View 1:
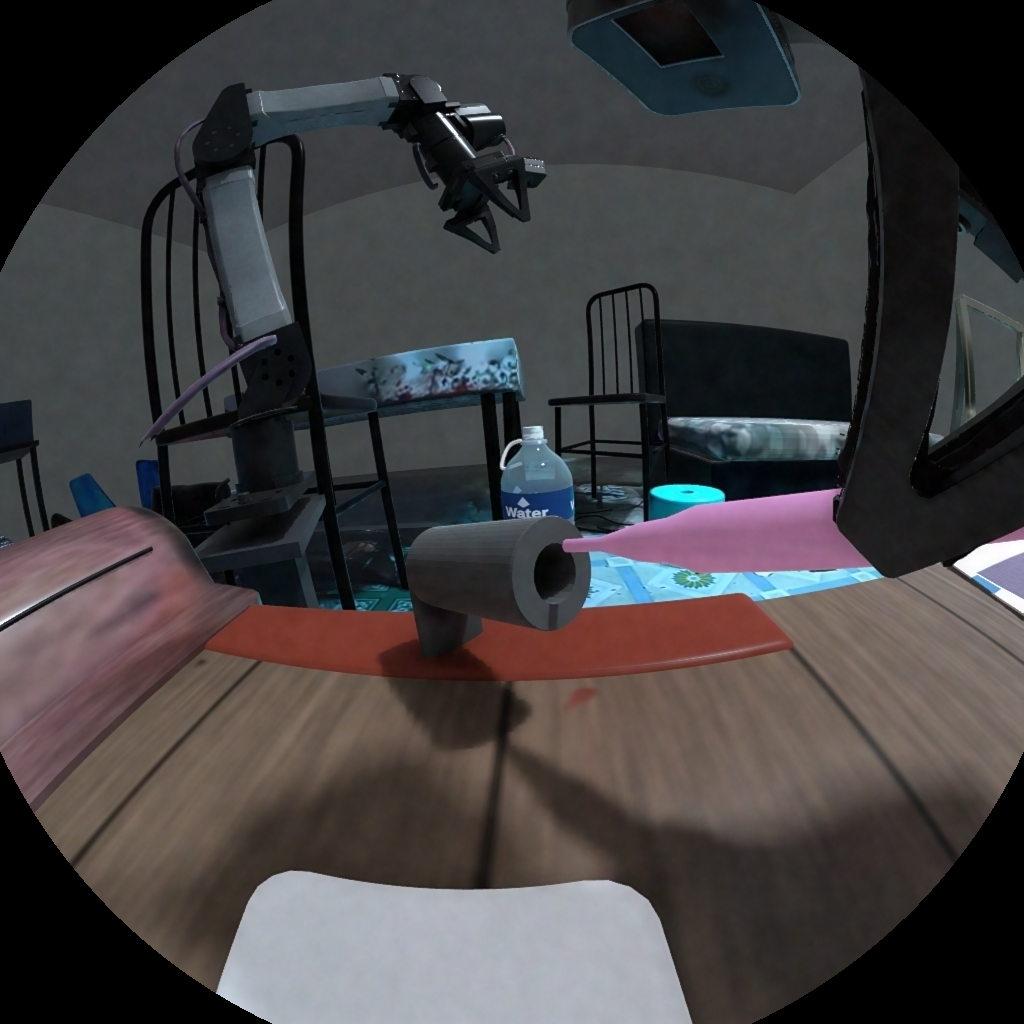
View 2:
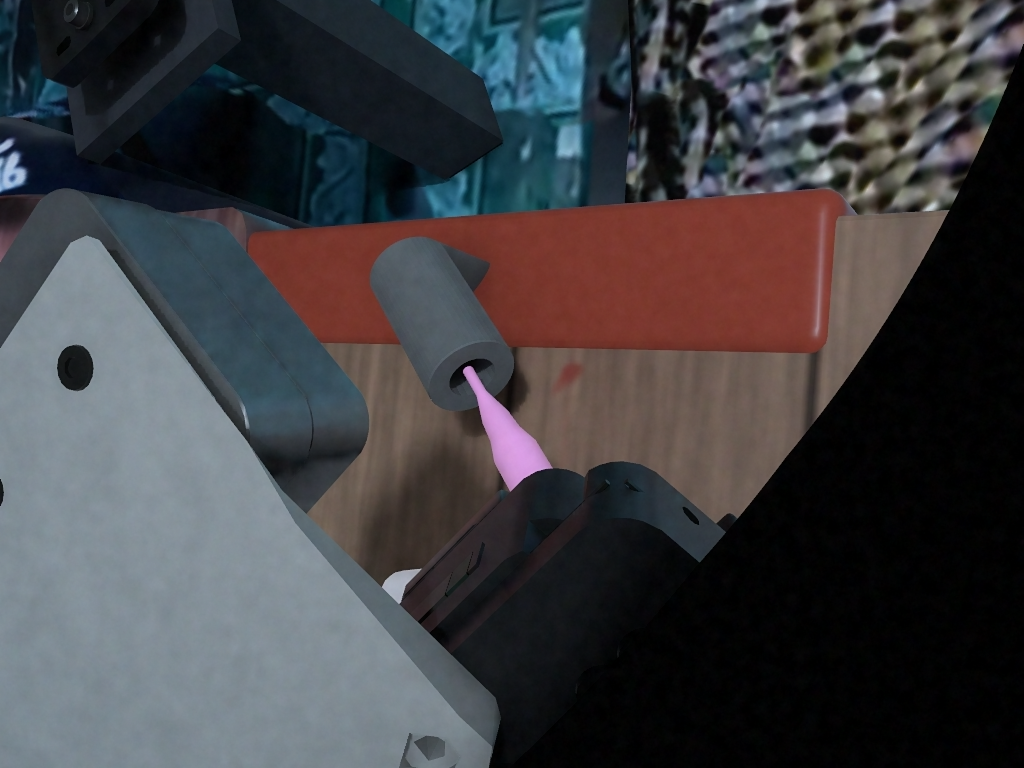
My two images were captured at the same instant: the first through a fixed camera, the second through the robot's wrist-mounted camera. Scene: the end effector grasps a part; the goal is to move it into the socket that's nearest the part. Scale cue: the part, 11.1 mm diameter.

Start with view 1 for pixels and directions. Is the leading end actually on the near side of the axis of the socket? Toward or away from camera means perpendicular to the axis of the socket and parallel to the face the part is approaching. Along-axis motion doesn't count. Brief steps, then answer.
View 1: leading end at (566, 545), socket at (555, 573)
View 2: leading end at (468, 370), socket at (472, 377)
Let g be the gap along the axis, d the offset away from view 1's camera, and s the offset downward in view 1
s ≈ -5.9 mm
In view 1 it looks 2.0 mm out along the axis: 0.73 g + 0.68 d + 0.03 s = 2.0
In view 2 it looks 0.0 mm across the axis (right is positive): 0.99 d + 0.14 s = 0.0
Solving: g = 2.2 mm, d = 0.8 mm
Answer: no
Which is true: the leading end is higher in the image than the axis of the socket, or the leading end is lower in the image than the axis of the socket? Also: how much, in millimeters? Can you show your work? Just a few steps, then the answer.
Leading end at (566, 545), socket at (555, 573)
Gap along the axis ≈ 2.3 mm
Pushed straight in, it lands at (559, 545)
Its miss has a component of 27.8 px toward the top of the picture
Scale that way ≈ 4.67 px/mm
Offset = 27.8 / 4.67 = 6.0 mm
Answer: 6.0 mm higher
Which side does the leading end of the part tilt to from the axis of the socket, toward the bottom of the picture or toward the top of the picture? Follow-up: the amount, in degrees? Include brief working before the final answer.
Leading end at (566, 545)
50 mm back along its center line: (819, 529)
If it were straight, that would be at (820, 534)
The difference has a component of 4.5 px toward the top of the picture
At about 7.01 px/mm, that's 4.5 / 7.01 = 0.6 mm
Its tail end leans asin(0.6 / 50) = 1° that way, so its leading end points toward the bottom of the picture
Answer: 1 deg down
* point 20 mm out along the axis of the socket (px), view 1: (636, 576)
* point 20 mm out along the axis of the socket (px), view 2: (503, 429)
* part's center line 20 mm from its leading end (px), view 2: (498, 423)
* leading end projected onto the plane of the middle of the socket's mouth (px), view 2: (464, 364)
